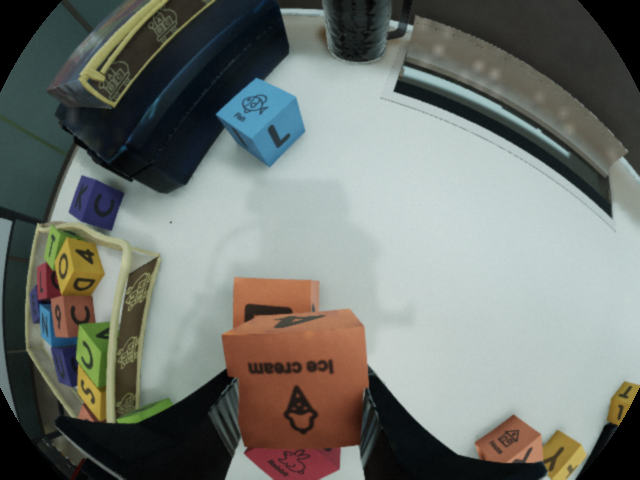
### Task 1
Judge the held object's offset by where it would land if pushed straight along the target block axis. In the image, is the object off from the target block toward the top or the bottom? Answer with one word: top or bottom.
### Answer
bottom
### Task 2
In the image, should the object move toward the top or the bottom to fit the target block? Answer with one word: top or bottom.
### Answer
top
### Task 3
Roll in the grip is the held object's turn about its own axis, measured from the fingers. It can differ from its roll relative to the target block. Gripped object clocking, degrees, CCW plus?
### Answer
+8°
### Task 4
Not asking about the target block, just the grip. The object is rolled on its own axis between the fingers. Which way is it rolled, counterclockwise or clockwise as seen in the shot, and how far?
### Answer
Counterclockwise, 8°
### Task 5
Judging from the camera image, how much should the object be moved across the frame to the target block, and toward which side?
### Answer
25.1 mm toward the left
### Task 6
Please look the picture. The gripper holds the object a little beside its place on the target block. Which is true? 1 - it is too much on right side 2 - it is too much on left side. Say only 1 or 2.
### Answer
1
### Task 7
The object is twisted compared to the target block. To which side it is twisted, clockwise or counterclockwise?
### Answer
Counterclockwise
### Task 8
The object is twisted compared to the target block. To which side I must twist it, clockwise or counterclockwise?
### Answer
Clockwise
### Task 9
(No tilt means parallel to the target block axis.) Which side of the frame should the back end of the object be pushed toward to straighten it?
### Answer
Left
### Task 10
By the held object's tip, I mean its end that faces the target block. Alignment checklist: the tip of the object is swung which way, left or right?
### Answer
left
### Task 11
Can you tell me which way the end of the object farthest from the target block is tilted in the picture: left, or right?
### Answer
Right
